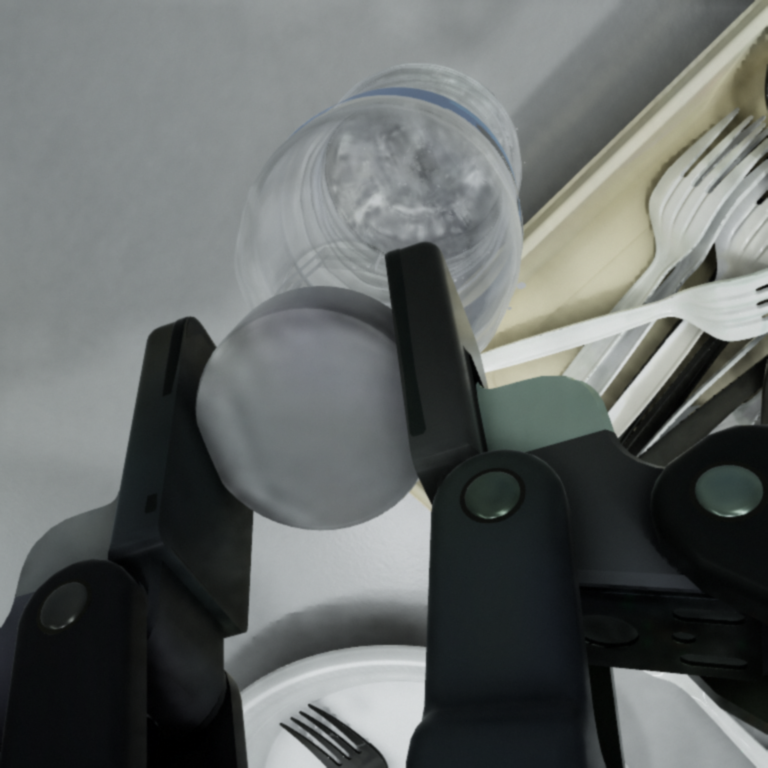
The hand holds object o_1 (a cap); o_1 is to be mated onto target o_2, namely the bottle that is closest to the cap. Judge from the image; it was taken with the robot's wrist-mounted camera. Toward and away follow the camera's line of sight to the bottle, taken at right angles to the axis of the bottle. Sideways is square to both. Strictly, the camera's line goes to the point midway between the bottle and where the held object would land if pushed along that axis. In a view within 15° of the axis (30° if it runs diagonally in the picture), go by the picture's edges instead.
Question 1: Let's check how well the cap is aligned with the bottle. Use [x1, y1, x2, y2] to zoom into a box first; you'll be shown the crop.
[170, 220, 540, 590]
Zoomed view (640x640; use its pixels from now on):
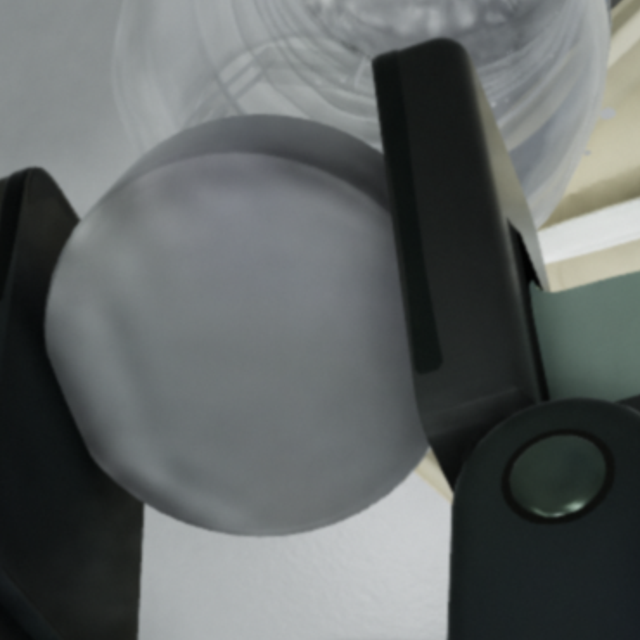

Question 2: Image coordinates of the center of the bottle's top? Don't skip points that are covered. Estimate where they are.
(298, 190)

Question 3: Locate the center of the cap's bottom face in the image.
(271, 298)

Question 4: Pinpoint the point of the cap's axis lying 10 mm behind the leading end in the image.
(251, 345)

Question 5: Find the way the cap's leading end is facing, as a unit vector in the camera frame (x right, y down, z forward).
[0.08, -0.32, 0.94]

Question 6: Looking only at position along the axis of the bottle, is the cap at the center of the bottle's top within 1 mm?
No

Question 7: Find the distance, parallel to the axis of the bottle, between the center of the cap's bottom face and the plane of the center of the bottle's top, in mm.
24.9 mm

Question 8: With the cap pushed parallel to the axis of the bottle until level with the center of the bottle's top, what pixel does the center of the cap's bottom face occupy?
(317, 194)

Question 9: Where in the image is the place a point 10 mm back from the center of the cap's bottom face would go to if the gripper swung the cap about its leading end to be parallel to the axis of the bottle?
(248, 352)

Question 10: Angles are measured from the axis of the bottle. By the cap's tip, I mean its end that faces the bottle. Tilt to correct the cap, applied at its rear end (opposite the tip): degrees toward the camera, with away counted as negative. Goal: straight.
-4°

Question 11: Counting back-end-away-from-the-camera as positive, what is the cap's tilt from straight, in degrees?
-4 degrees
